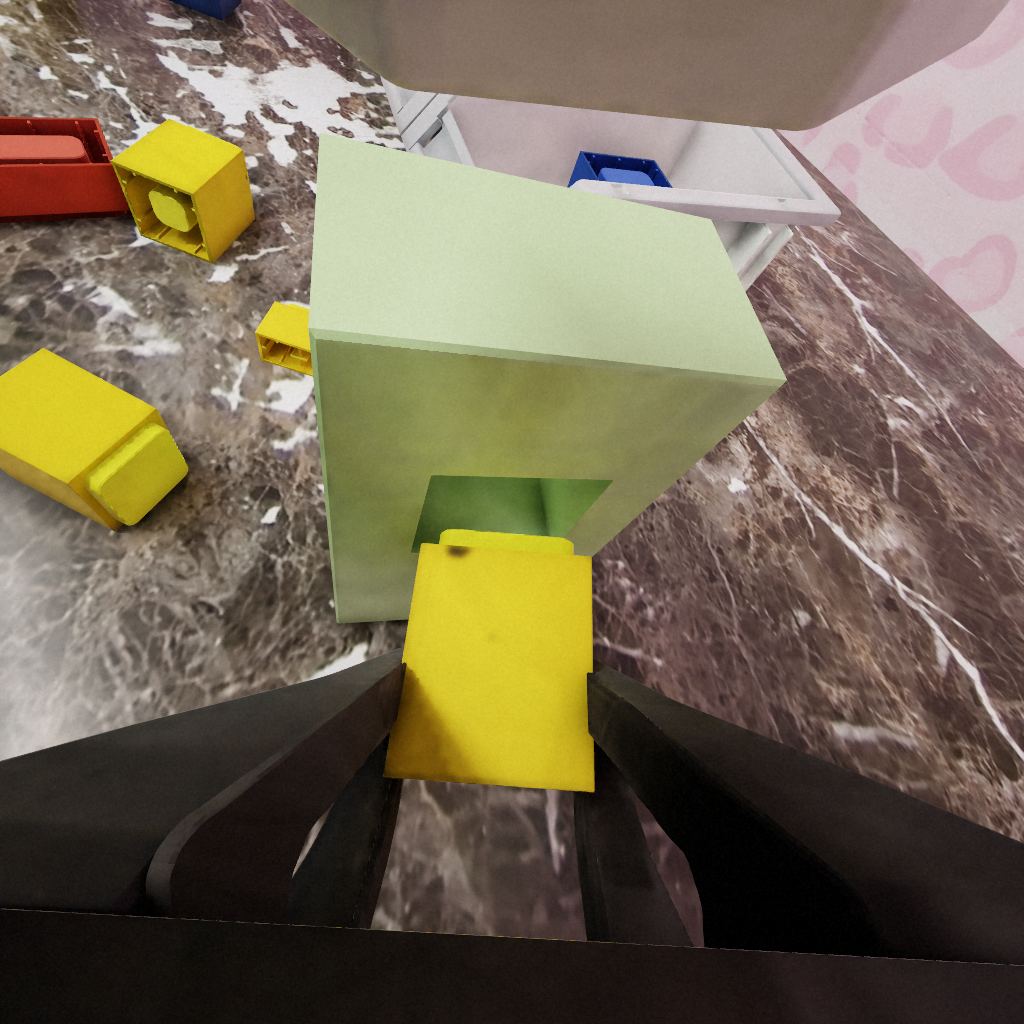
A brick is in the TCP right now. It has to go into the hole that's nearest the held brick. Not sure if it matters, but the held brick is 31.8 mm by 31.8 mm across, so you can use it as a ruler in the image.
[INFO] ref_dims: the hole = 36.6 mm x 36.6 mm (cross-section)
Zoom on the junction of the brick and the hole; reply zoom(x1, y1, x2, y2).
zoom(250, 280, 800, 830)
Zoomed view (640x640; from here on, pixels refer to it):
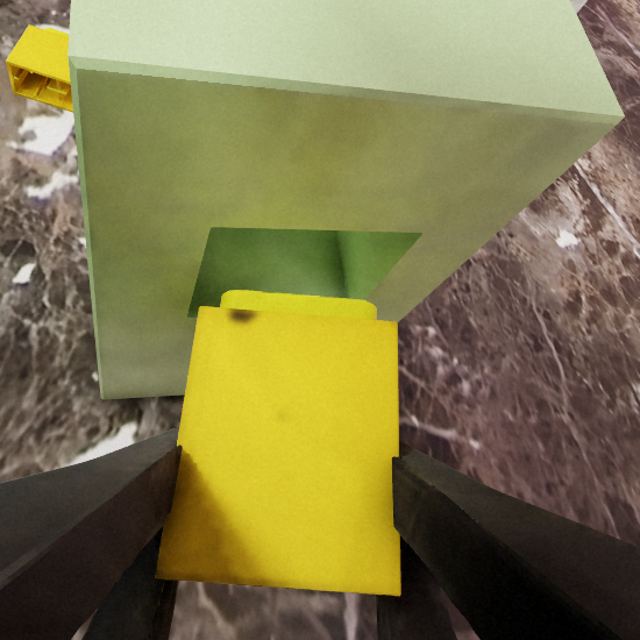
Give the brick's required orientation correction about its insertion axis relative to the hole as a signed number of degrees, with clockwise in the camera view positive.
13°
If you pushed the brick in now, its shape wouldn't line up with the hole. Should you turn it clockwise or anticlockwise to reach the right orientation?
Turn it clockwise.
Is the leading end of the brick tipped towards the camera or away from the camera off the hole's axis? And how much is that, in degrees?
Away, 3 degrees
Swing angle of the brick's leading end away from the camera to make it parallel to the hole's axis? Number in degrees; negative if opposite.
-3
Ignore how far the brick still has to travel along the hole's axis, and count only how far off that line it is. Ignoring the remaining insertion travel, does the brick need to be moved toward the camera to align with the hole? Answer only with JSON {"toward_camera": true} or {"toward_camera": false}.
{"toward_camera": true}
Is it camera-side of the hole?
No.
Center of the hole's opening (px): (294, 279)
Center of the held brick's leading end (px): (296, 324)
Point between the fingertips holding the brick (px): (284, 473)
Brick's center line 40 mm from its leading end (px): (278, 563)
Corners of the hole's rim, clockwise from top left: (210, 226), (423, 232), (351, 314), (186, 317)
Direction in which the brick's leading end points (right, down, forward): [0.06, -0.88, 0.47]
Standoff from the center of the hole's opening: 8.2 mm
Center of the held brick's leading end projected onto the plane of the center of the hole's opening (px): (291, 284)
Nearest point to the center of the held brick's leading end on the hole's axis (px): (300, 319)
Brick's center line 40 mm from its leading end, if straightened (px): (329, 561)
